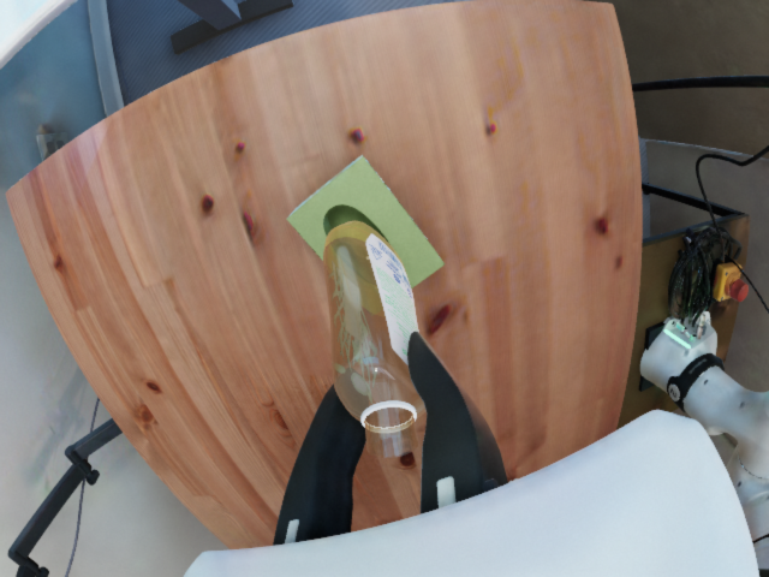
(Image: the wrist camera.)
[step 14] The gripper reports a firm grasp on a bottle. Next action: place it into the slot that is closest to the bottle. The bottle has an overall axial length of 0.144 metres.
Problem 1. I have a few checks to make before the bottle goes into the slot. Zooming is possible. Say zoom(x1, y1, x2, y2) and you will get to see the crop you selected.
zoom(170, 80, 590, 500)
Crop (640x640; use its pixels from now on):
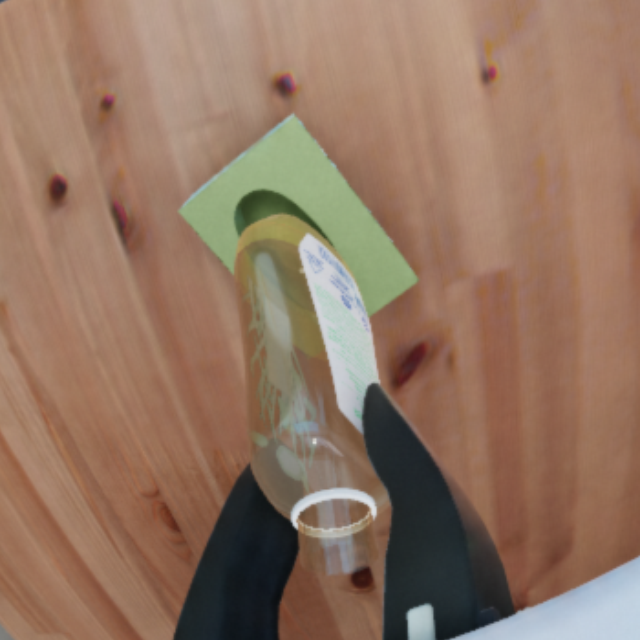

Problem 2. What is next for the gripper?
Tilt the bottle's rear end 16° toward the camera, pivoting on its leading end. Shift the bottle 3.8 mm left and 1.9 mm away from the camera. Then push it straight in.

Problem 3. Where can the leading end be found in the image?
(301,267)

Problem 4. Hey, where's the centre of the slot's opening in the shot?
(293,253)

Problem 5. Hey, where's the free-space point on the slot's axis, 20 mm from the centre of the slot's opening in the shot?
(293,265)

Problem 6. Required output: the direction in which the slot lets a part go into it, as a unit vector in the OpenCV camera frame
[-0.07, -0.39, 0.92]

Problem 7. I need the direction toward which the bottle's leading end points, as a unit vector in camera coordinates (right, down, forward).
[-0.10, -0.62, 0.77]

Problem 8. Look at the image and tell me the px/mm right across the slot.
1.9

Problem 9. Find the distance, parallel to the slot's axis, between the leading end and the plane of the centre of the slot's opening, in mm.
Unclear at this size: about 14 to 44 mm. A closer look would settle it.

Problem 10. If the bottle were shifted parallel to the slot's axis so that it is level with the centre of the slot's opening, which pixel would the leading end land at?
(300,249)

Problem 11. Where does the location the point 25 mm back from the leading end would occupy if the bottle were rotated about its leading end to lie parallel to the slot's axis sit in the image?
(303,286)
